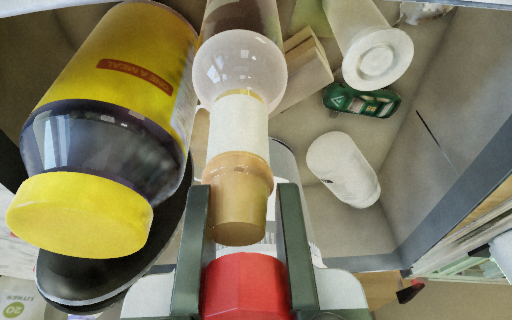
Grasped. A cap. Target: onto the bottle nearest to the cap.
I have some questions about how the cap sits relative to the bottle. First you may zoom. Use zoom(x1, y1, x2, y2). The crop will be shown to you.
zoom(160, 160, 320, 320)
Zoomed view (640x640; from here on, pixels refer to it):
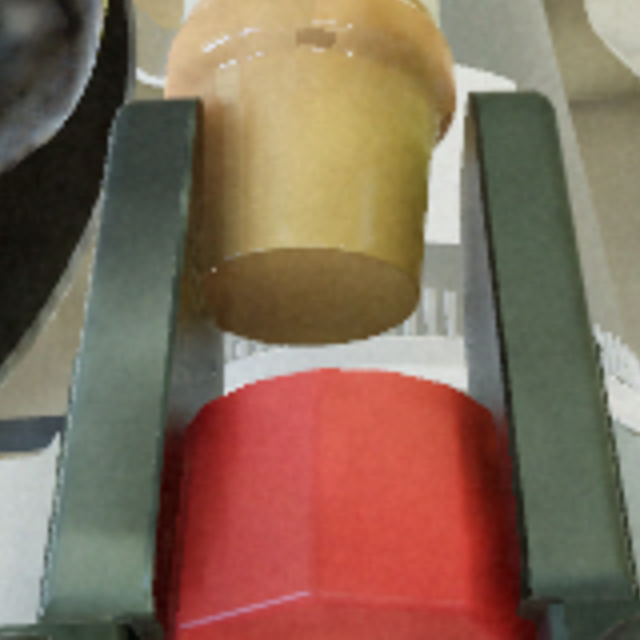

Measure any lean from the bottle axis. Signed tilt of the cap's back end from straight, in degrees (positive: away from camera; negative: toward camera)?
-8°

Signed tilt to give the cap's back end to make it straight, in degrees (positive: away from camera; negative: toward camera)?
+8°

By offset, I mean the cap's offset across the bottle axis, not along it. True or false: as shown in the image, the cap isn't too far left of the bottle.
True
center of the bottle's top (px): (306, 301)
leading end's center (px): (343, 451)
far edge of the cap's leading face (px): (340, 523)
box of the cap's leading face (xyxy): [180, 366, 503, 522]
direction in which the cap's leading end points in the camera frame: [-0.03, -0.66, 0.75]
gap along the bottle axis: 11.6 mm
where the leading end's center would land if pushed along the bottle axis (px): (343, 303)
